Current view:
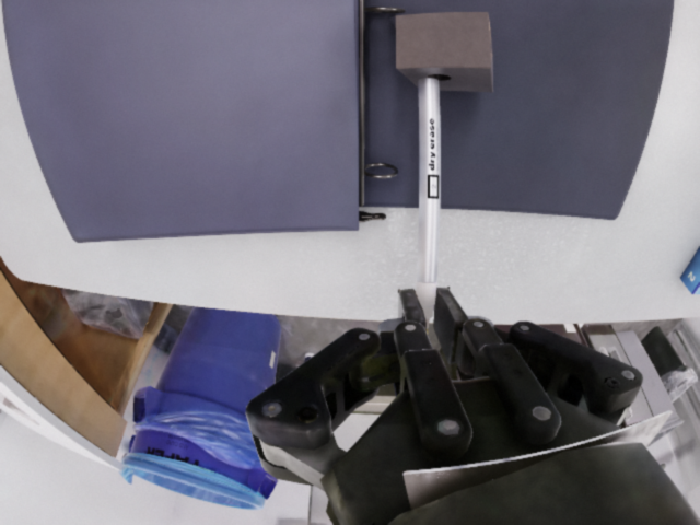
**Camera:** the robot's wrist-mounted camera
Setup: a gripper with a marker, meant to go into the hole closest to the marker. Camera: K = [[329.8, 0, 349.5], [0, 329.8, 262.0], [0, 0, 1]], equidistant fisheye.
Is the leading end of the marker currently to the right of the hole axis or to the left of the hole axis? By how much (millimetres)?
left, 5.2 mm
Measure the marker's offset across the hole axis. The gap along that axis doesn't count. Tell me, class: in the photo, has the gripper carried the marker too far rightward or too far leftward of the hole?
It has carried it too far leftward.
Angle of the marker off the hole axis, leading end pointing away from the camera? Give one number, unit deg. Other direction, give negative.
6
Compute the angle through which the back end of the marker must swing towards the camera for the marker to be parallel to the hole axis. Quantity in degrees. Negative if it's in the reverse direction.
-6
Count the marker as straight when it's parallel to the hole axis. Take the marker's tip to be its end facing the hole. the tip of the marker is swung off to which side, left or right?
left
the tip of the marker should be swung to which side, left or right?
right
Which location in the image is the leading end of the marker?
[428, 80]
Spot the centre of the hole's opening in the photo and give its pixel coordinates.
[438, 77]
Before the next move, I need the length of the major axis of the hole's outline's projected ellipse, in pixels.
25 px
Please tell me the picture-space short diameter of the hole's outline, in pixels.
6 px
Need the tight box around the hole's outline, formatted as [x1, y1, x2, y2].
[426, 74, 451, 80]
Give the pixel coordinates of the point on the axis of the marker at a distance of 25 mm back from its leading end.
[429, 128]
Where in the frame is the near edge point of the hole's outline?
[439, 74]
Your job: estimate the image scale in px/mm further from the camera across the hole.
0.5
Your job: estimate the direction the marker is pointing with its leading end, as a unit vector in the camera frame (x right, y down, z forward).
[0.00, -0.98, -0.20]
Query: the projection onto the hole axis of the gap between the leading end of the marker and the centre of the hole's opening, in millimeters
2.2 mm
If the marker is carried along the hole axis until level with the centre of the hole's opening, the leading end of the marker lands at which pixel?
[428, 75]
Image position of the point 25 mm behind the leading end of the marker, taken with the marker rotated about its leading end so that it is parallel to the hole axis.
[427, 128]
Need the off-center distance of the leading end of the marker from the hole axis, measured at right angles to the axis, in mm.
5.7 mm
